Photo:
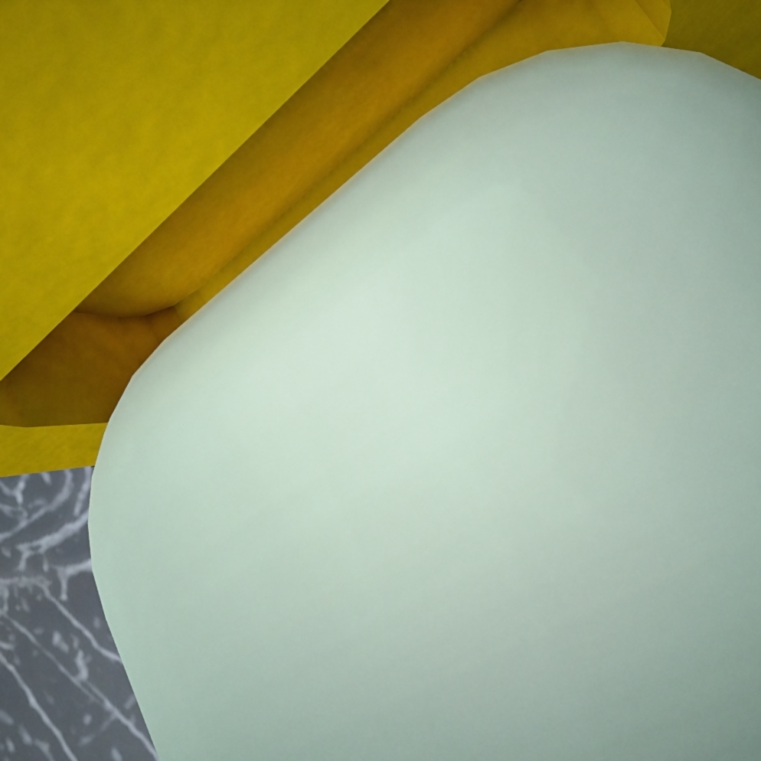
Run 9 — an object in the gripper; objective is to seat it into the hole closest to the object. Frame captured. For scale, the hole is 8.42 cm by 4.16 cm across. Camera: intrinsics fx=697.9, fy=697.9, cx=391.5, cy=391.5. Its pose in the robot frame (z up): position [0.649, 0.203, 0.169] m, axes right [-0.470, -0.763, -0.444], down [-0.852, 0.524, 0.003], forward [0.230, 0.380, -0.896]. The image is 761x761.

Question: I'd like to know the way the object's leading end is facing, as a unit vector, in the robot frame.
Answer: [1.00, 0.00, -0.03]

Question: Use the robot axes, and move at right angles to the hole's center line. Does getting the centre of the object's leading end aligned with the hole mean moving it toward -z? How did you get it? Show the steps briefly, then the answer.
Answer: Move to the right ≈ -1.8 mm, along [0.00, -0.93, -0.36]
Move further from the camera ≈ -4.3 mm, along [0.00, 0.36, -0.93]
z: -1.8 × -0.36 + -4.3 × -0.93 = 4.6 mm
So: No

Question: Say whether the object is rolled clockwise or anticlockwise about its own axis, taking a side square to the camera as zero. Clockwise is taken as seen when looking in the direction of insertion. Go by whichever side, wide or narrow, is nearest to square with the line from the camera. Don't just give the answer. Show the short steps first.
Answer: Across its leading end, its midline runs from (211, 373) to (536, 111)
Square to the camera, that would run from (168, 362) to (546, 150)
So it's rolled about 21° anticlockwise
So: Anticlockwise

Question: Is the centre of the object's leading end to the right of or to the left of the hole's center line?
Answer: Right

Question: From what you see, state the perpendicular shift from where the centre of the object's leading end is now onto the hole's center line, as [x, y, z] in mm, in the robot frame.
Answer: [0.0, 0.2, 4.7]

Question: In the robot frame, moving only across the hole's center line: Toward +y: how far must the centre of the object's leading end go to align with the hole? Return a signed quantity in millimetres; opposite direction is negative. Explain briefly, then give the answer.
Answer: Move to the right ≈ -1.8 mm, along [0.00, -0.93, -0.36]
Move further from the camera ≈ -4.3 mm, along [0.00, 0.36, -0.93]
y: -1.8 × -0.93 + -4.3 × 0.36 = 0.1 mm
So: 0.1

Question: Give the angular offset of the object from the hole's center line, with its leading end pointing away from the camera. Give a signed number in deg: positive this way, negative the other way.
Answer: 1

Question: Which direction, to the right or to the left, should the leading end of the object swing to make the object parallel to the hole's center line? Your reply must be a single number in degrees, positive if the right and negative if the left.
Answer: -1

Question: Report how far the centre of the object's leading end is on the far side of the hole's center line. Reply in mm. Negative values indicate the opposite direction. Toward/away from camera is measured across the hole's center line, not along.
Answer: 4.3

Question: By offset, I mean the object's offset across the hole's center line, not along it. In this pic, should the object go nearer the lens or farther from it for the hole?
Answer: Nearer

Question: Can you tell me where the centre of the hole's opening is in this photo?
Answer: (323, 235)

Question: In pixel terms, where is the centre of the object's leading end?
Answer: (354, 257)

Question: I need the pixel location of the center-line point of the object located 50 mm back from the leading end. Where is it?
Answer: (574, 656)

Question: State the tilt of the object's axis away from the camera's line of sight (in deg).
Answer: 64 degrees

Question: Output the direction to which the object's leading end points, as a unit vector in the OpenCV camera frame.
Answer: [-0.46, -0.85, 0.25]

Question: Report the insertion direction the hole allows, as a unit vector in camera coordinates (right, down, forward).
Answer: [-0.47, -0.85, 0.23]

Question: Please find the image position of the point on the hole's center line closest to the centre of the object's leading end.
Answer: (332, 251)

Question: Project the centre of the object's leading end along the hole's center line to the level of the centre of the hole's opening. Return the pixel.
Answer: (345, 242)

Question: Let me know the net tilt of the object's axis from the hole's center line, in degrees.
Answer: 1 degree
